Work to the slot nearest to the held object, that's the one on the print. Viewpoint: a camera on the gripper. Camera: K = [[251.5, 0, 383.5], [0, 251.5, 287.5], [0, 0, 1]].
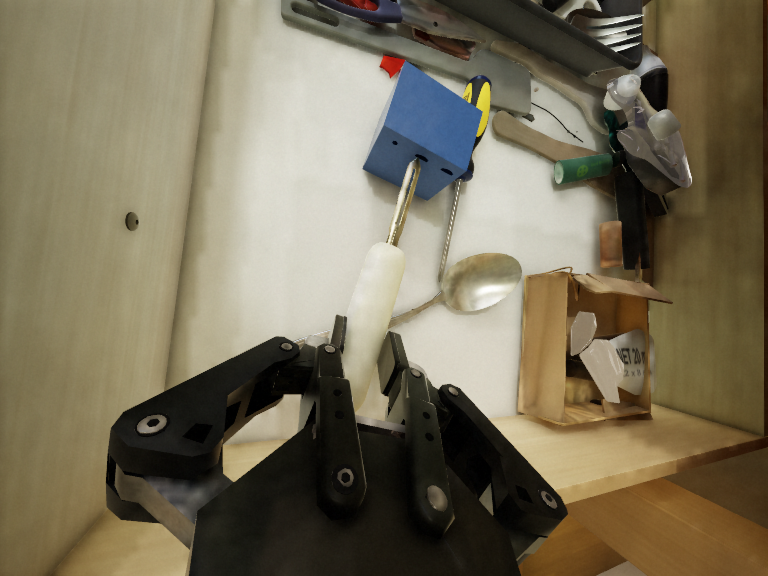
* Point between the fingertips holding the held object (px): (362, 336)
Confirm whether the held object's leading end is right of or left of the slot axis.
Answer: Left
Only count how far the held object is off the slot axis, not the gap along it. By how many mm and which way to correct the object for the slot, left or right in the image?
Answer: 2.8 mm right
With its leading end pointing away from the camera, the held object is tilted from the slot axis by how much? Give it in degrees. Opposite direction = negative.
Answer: -1
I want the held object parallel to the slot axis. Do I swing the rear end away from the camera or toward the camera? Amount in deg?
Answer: 1° toward
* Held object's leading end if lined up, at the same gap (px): (421, 160)
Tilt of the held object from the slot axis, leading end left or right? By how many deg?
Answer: 1° right
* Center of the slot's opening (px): (422, 157)
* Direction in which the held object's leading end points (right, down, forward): [0.30, -0.95, 0.13]
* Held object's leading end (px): (418, 157)
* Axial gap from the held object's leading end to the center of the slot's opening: 1.9 mm
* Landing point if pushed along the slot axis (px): (418, 155)
